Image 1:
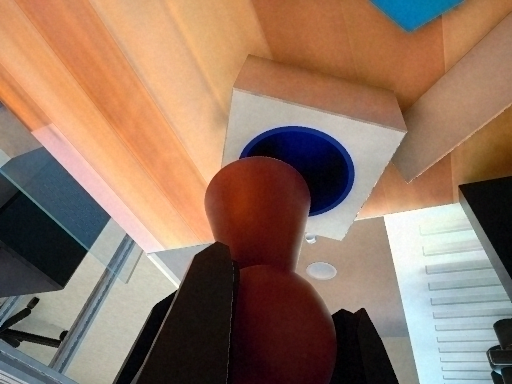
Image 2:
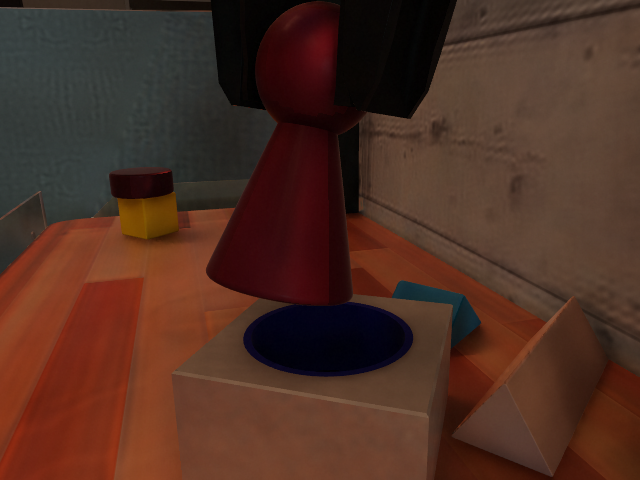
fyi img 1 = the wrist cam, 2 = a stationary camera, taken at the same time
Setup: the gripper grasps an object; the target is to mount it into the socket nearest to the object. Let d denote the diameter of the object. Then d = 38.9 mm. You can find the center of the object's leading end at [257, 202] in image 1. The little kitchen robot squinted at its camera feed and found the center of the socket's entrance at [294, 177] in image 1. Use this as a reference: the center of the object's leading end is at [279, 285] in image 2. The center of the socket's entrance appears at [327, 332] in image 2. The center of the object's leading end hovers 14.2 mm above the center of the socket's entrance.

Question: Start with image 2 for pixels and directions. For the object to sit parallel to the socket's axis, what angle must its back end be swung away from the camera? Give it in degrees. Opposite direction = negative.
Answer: -9
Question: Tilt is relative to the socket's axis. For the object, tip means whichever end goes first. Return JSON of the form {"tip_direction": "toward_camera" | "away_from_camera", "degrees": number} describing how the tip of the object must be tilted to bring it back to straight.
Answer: {"tip_direction": "away_from_camera", "degrees": 9}
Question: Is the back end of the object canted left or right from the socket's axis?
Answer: Right
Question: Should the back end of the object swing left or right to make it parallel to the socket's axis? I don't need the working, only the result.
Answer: Left
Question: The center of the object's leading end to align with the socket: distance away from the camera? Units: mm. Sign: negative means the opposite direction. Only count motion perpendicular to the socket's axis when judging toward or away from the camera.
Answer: 0.1
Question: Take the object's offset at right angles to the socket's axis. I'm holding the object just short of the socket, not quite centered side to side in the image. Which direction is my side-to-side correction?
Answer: Rightward.
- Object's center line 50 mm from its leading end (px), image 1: [264, 317]
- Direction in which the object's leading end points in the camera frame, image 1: [-0.03, -0.53, 0.85]
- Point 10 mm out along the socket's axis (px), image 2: [327, 298]
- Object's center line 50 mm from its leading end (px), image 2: [314, 94]
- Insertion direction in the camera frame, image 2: [0.02, 0.96, 0.27]
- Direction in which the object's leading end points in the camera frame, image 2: [-0.19, 0.98, 0.11]
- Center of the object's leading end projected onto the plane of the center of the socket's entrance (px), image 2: [281, 334]
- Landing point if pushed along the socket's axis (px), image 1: [262, 178]
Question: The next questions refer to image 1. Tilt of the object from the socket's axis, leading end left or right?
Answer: Left
